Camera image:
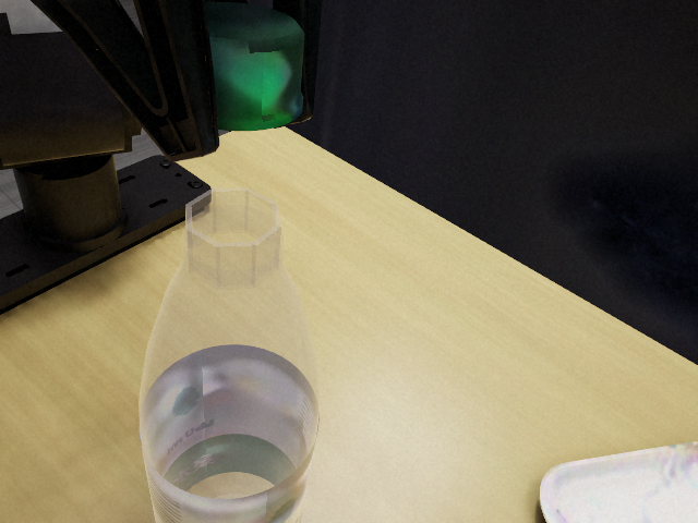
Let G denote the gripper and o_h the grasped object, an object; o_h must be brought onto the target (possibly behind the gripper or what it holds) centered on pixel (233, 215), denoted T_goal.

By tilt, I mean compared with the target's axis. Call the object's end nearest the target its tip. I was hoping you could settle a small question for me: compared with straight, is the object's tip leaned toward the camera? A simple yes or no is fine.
Yes

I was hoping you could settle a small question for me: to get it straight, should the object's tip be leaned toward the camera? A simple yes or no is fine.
No

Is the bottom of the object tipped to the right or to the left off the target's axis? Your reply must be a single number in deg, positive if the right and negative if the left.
0

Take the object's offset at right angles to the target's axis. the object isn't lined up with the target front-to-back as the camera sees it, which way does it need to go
forward, toward the camera

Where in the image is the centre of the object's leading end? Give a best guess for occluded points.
(235, 101)

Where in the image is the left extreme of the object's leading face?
(164, 97)

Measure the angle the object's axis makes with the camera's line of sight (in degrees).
67 degrees

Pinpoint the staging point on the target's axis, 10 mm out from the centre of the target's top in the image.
(234, 183)

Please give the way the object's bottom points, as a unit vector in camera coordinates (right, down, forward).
[-0.12, 0.79, 0.60]

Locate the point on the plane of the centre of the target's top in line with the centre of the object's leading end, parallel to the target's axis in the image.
(234, 191)
